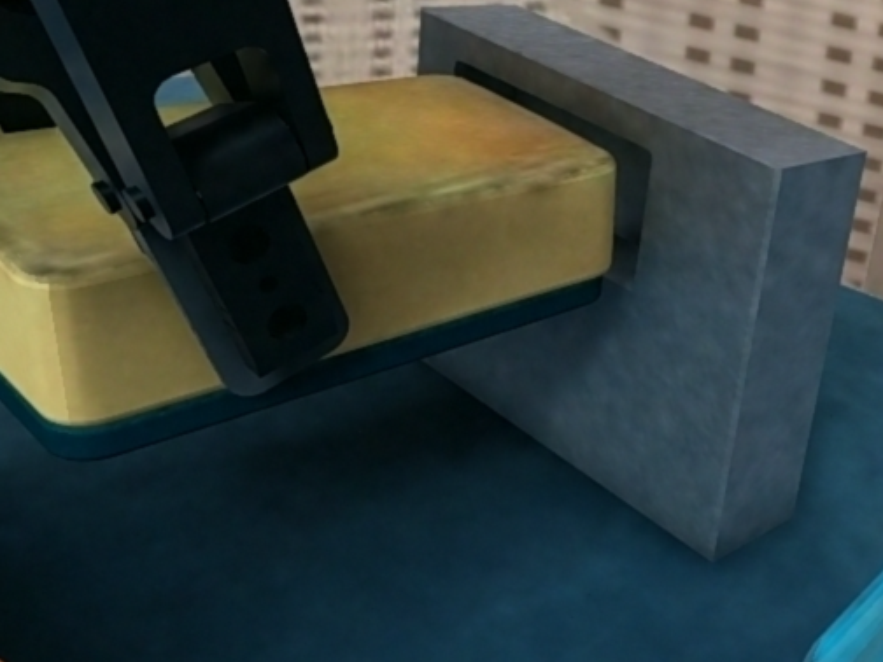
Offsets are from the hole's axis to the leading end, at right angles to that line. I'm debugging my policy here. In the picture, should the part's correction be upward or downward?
Upward
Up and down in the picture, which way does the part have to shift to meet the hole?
Up
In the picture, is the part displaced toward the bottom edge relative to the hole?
Yes
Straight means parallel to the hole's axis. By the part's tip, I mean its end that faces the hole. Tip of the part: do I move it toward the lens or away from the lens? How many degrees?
Away from the lens, 4.2°
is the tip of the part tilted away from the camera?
no
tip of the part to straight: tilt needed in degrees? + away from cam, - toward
+4.2°
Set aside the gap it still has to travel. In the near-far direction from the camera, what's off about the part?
It's too near the camera.
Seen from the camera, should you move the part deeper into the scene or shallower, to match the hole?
Deeper
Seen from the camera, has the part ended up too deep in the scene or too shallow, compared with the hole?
Too shallow
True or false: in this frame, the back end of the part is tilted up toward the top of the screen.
False
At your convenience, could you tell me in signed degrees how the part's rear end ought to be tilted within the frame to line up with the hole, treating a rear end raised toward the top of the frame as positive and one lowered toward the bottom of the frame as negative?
+2.0°
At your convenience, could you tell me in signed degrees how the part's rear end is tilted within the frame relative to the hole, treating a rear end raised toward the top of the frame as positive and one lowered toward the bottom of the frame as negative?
-2.0°
